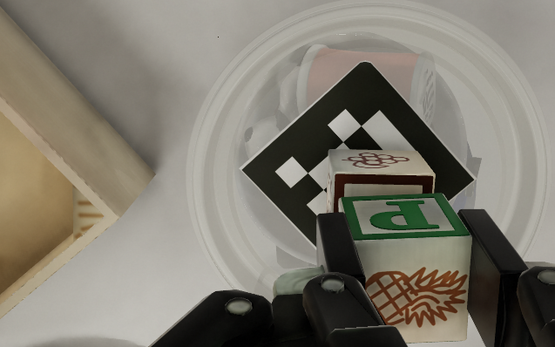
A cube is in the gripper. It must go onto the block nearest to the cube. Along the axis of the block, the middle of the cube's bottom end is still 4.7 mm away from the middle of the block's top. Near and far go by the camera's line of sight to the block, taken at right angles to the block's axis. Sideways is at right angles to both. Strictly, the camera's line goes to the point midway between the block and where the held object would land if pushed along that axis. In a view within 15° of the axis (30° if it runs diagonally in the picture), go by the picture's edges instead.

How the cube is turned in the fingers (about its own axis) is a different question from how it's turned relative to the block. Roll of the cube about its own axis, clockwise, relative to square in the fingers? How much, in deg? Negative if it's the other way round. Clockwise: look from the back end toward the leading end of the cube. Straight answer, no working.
-1
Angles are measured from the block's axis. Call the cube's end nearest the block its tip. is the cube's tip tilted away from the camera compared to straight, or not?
no
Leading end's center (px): [390, 242]
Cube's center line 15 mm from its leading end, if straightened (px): [397, 262]
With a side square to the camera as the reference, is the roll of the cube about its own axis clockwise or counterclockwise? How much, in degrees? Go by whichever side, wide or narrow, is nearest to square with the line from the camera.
20 degrees clockwise
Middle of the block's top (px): [381, 221]
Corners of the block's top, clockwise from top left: [332, 171], [436, 173], [428, 269], [328, 267]
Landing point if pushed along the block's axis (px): [388, 236]
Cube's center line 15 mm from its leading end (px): [399, 266]
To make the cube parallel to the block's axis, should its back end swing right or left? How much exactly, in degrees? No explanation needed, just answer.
0 degrees
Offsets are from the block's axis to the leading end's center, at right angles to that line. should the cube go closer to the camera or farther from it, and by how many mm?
closer to the camera, 5 mm
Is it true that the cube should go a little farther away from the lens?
No
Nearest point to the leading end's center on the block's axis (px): [383, 227]
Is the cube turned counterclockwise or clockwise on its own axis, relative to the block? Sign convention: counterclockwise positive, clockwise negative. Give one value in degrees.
3
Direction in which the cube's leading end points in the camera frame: [-0.02, -0.34, 0.94]
